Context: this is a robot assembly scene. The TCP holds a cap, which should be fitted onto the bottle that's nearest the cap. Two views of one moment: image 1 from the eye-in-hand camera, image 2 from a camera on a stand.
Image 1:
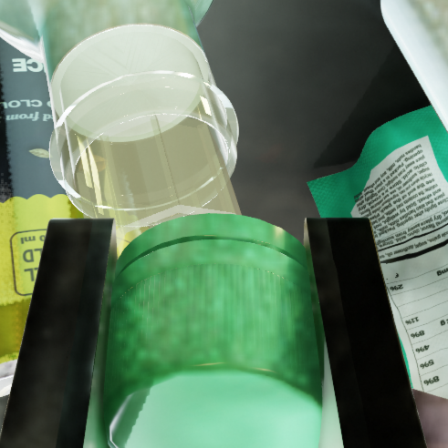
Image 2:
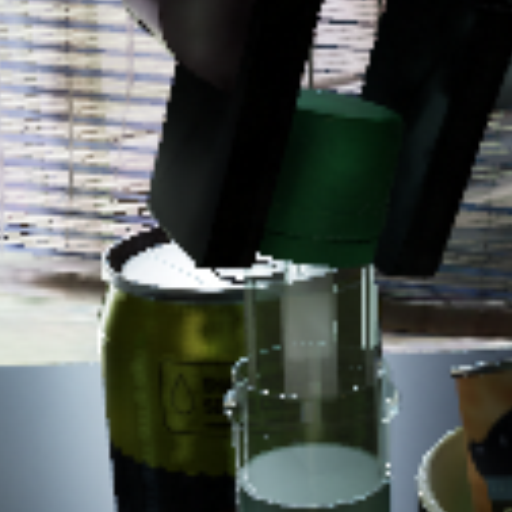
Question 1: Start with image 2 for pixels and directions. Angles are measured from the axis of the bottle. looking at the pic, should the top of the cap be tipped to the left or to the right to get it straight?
left

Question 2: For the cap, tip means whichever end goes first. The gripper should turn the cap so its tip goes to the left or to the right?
So the tip goes to the right.

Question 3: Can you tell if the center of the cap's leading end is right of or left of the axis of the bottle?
left

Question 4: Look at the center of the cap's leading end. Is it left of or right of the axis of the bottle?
left

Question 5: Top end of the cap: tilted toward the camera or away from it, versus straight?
Away

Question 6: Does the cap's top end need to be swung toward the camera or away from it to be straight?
The top end needs to be swung toward the camera.

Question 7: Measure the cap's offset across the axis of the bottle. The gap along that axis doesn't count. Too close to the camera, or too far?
Too close.

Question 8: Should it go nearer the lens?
No
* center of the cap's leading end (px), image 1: (215, 281)
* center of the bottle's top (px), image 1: (174, 257)
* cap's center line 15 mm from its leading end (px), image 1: (215, 392)
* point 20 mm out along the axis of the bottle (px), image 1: (210, 401)
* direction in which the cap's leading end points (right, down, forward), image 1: [-0.02, -0.65, 0.76]
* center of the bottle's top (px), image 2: (308, 274)
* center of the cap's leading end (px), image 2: (288, 242)
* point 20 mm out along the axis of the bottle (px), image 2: (304, 135)
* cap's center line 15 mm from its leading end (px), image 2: (310, 135)
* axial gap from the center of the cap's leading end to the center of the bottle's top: 6 mm
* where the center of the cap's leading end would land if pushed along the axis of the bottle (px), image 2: (290, 282)
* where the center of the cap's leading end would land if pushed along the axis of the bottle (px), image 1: (204, 242)
